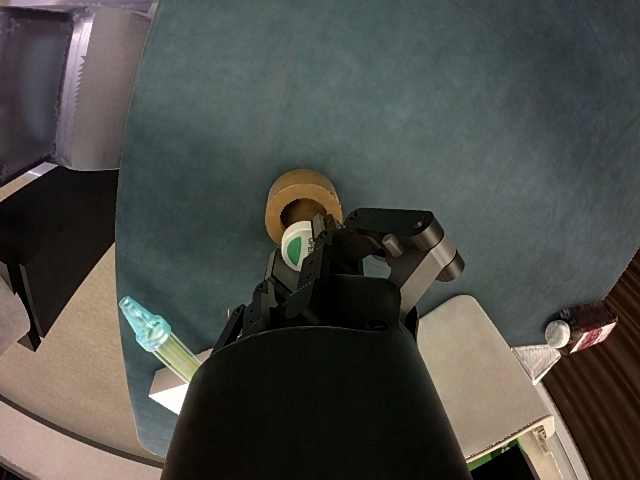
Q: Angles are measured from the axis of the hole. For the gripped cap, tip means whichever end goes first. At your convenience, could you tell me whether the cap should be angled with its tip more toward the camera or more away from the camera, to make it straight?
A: Toward

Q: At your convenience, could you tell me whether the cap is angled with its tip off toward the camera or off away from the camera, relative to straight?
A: Away

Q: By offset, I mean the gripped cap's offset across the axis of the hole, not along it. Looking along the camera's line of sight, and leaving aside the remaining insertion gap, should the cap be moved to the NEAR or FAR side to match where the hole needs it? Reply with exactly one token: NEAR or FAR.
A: NEAR

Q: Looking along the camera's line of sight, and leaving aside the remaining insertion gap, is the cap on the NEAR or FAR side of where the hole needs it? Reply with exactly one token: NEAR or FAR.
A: FAR
